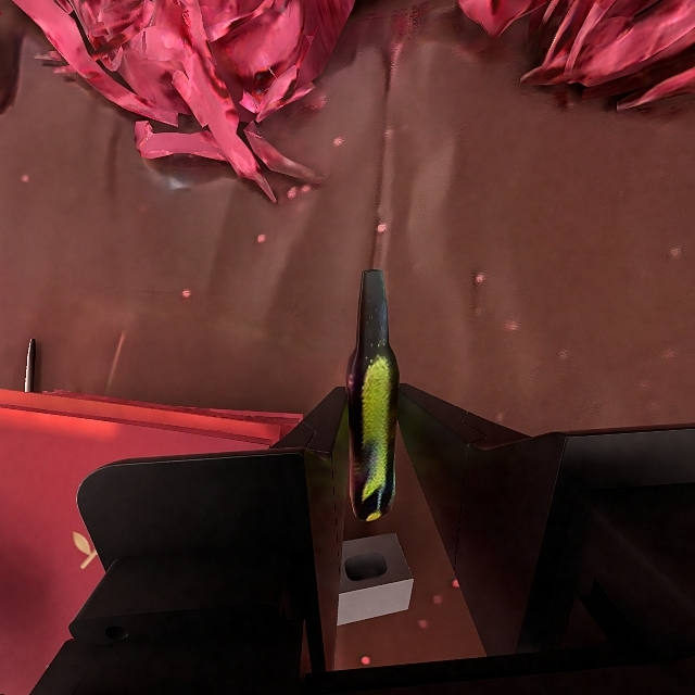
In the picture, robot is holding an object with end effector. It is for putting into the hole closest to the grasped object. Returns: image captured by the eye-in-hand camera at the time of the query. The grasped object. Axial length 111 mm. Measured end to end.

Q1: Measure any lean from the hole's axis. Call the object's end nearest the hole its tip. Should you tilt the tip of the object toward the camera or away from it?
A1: toward
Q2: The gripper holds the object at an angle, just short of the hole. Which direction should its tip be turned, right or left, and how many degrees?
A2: Left, 4 degrees
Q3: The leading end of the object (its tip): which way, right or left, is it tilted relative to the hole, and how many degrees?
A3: Right, 4°
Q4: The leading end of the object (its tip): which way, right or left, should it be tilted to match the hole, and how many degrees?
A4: Left, 4°
